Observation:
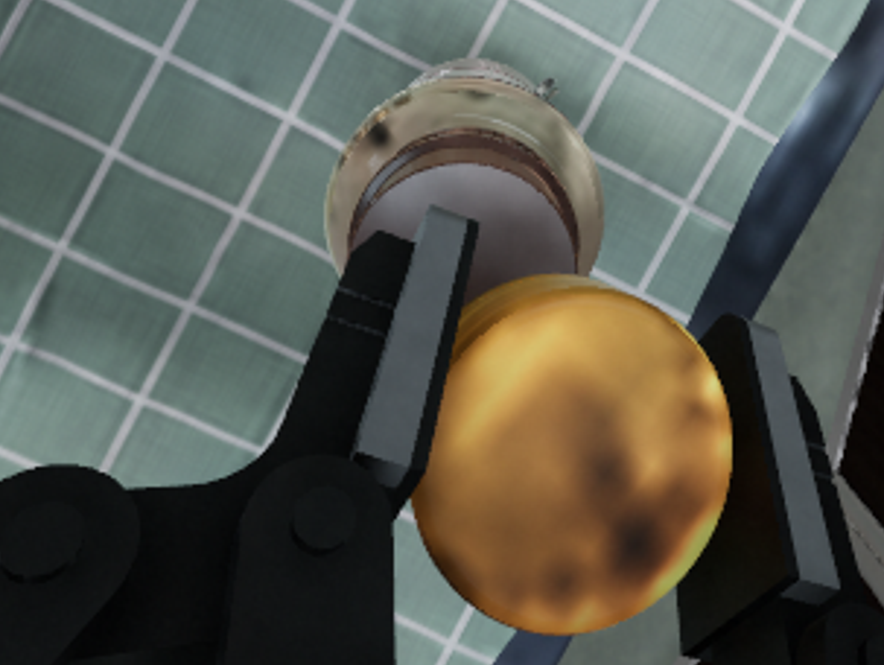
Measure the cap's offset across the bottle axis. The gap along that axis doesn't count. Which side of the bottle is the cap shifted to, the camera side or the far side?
The far side, 17 mm.
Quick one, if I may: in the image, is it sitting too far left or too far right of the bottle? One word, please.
right
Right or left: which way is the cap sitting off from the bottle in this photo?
right
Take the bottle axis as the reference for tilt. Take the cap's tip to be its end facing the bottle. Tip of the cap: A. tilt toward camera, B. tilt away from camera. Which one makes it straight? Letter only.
A
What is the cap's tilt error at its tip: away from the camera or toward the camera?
The tip is off by 11.4° away from the camera.
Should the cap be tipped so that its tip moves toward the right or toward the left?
Its tip should move toward the right.
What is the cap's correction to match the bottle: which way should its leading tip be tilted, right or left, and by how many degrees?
Right, 9.7 degrees
